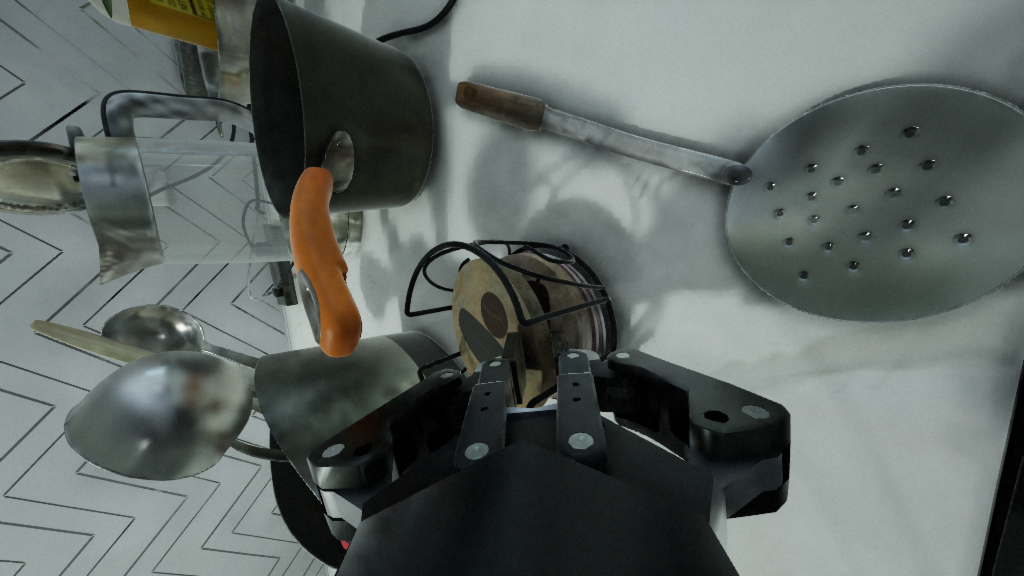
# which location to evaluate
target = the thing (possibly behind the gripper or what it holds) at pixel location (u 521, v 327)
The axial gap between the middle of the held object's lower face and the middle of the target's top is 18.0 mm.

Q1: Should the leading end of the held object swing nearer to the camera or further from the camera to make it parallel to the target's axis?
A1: Further
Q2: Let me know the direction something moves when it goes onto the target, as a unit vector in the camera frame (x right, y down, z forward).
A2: [0.72, -0.16, 0.68]
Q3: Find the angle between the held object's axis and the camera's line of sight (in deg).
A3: 60
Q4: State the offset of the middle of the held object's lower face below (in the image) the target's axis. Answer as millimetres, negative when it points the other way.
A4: 0.6
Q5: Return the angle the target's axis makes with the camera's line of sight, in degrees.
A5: 47
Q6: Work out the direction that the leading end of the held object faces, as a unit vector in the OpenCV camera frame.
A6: [0.81, -0.20, 0.56]
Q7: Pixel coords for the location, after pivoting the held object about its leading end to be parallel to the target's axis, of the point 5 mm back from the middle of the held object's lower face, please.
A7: (495, 337)
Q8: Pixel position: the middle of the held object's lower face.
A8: (501, 335)
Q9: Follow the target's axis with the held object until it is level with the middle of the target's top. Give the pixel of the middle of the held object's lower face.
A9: (521, 328)
